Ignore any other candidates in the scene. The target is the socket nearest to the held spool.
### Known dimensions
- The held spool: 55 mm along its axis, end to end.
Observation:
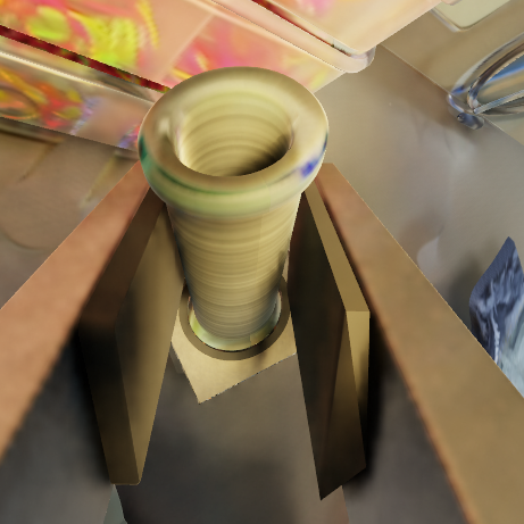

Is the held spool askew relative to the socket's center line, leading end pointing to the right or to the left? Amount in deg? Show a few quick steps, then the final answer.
Leading end at (234, 306)
50 mm back along its center line: (222, 170)
If it were straight, that would be at (263, 307)
The difference has a component of 38.7 px to the left
At about 9.31 px/mm, that's 38.7 / 9.31 = 4.2 mm
Its tail end leans asin(4.2 / 50) = 5° that way, so its leading end points to the right
Final answer: 5° right
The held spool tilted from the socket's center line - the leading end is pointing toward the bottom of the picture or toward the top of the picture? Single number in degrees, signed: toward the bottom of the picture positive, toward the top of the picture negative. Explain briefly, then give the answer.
Leading end at (234, 306)
50 mm back along its center line: (222, 170)
If it were straight, that would be at (263, 307)
The difference has a component of 140.6 px toward the top of the picture
At about 9.21 px/mm, that's 140.6 / 9.21 = 15.3 mm
Its tail end leans asin(15.3 / 50) = 18° that way, so its leading end points toward the bottom of the picture
Final answer: 18
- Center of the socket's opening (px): (235, 305)
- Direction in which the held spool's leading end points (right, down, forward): [0.03, 0.46, 0.89]
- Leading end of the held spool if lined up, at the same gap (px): (236, 306)
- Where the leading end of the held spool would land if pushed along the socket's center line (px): (233, 306)
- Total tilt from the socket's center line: 18°
